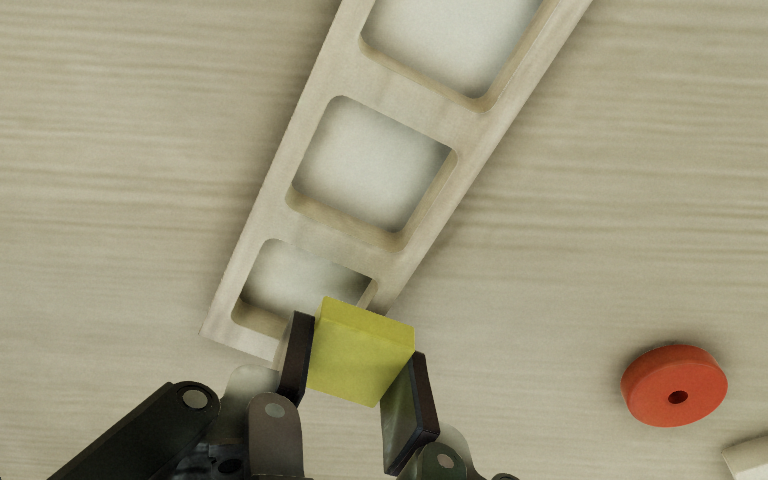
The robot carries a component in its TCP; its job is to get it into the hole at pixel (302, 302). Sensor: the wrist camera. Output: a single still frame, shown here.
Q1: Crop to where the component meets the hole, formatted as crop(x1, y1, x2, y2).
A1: crop(110, 50, 540, 480)
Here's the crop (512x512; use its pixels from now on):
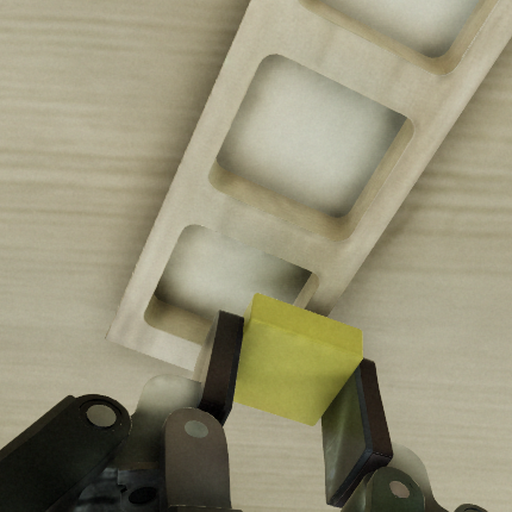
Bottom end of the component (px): (287,347)
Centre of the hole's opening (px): (229,300)
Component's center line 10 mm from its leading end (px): (284,375)
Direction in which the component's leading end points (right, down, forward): [0.03, -0.58, 0.81]
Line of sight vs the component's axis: 47 deg
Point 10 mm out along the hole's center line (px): (224,324)
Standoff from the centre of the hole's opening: 7.5 mm
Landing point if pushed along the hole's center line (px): (289,329)
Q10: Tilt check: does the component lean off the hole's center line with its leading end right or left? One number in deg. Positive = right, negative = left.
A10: 0
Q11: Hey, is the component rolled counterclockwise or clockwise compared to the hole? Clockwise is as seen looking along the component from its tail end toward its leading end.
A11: Counterclockwise
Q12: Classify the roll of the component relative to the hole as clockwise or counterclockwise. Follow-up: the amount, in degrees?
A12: 2 deg counterclockwise
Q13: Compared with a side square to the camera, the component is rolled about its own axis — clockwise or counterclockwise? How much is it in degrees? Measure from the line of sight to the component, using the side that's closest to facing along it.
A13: 18 deg clockwise
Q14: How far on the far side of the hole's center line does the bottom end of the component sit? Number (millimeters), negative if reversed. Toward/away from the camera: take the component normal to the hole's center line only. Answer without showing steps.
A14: 7.5
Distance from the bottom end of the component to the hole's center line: 19.5 mm
